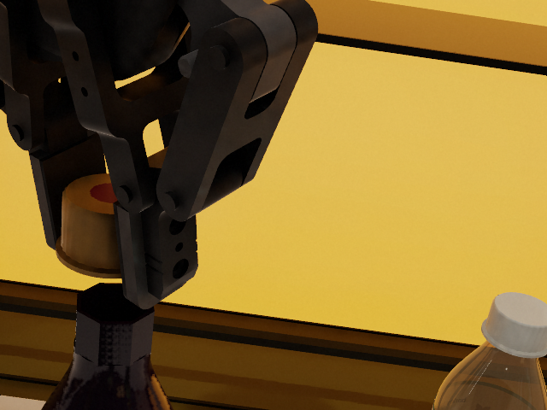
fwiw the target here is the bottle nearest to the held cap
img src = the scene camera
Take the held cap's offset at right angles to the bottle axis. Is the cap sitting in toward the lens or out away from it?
in
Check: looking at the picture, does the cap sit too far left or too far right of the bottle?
Too far left
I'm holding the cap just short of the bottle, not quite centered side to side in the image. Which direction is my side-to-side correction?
Rightward.
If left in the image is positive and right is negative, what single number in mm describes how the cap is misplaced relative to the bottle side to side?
+2.6 mm
